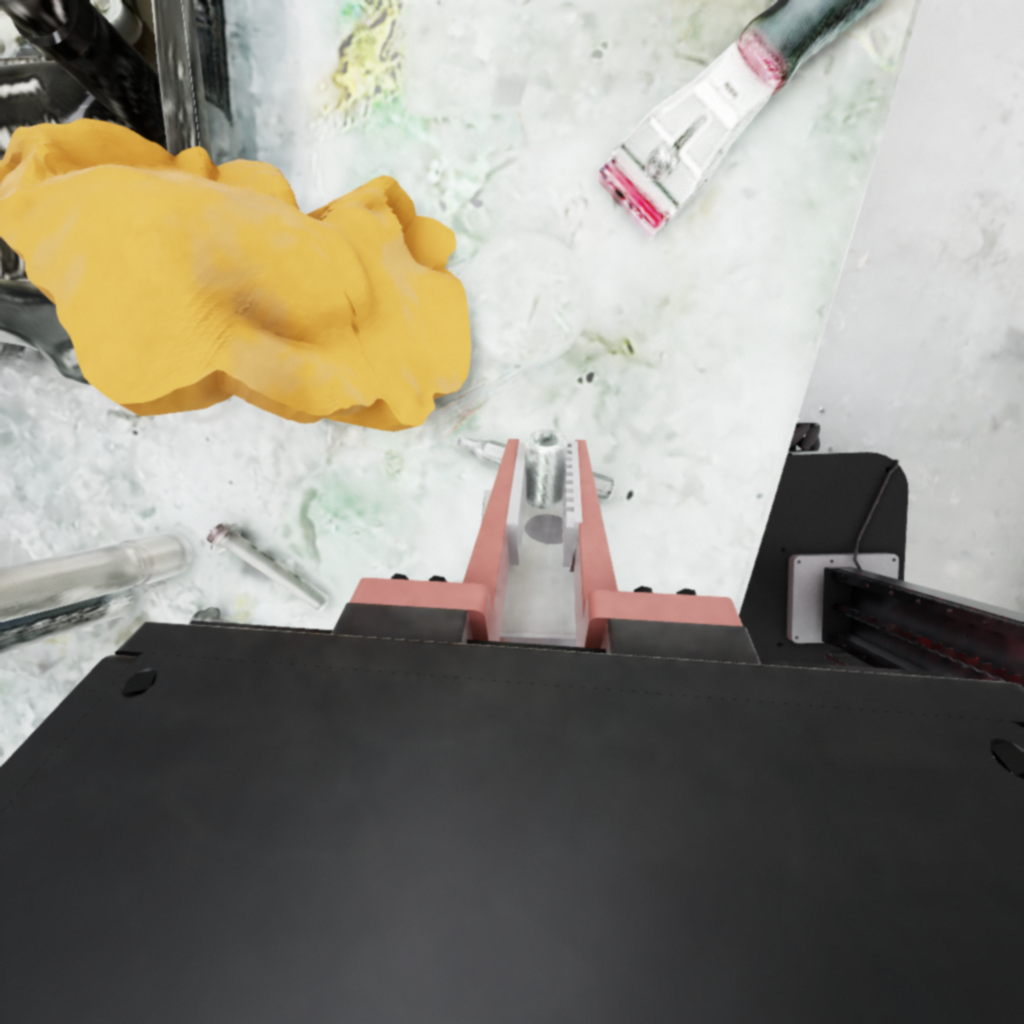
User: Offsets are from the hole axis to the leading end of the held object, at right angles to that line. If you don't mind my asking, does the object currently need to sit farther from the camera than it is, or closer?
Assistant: closer

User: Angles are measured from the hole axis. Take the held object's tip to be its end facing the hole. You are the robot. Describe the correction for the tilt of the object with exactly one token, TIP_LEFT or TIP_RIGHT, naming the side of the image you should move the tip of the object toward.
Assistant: TIP_LEFT

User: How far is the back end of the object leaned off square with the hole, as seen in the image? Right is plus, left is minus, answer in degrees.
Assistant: -5°

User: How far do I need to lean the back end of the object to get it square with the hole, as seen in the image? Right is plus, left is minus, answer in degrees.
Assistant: 5°

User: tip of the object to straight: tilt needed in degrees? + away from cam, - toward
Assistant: -8°

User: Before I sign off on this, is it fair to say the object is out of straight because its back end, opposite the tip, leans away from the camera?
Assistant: No

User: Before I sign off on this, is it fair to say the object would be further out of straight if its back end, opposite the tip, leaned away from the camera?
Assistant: No

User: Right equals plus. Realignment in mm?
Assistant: 3.3 mm

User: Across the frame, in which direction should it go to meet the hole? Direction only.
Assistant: right
